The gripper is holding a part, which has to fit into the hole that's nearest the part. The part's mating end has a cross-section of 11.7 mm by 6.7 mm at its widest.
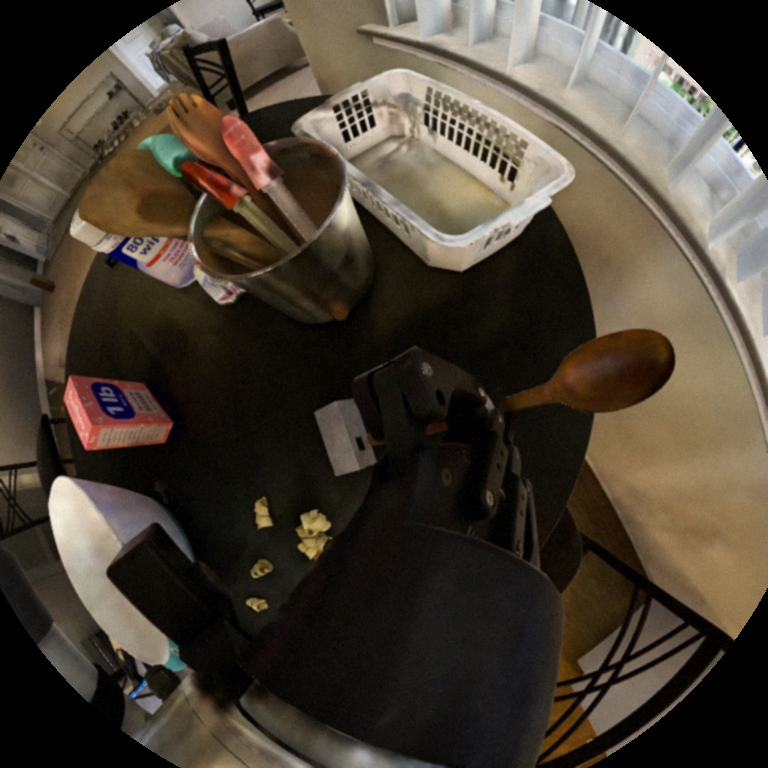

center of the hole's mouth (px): [360, 443]
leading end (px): [369, 439]
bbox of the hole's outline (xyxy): [355, 436, 364, 450]
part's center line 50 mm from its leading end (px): [410, 430]
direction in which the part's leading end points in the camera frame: [-0.66, 0.28, 0.70]
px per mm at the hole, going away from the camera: 0.7
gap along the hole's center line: 12 mm
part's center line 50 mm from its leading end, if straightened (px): [415, 422]
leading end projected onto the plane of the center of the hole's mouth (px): [360, 443]
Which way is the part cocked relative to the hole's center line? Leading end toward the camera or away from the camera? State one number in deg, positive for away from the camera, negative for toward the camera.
11
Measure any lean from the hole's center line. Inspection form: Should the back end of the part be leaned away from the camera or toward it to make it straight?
The back end should be leaned 11° away from the camera.
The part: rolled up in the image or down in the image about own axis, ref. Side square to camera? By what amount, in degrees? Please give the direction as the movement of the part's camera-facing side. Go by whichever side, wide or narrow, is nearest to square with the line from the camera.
Hard to tell from this view: somewhere between 2° up and 27° down. A closer look or another angle would help.
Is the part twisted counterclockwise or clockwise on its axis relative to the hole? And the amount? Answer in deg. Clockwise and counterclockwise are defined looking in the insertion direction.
Hard to tell from this view: somewhere between 11° clockwise and 17° counterclockwise. I'd look again from closer, or from another side.
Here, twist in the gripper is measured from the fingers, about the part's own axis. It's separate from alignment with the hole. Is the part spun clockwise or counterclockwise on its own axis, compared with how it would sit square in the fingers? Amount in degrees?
Can't tell exactly from this view: probably between 37° clockwise and 9° clockwise. A closer look or another angle would help.
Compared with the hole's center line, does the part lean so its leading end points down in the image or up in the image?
up
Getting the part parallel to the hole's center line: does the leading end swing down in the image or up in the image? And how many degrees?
down, 4°
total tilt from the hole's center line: 12°
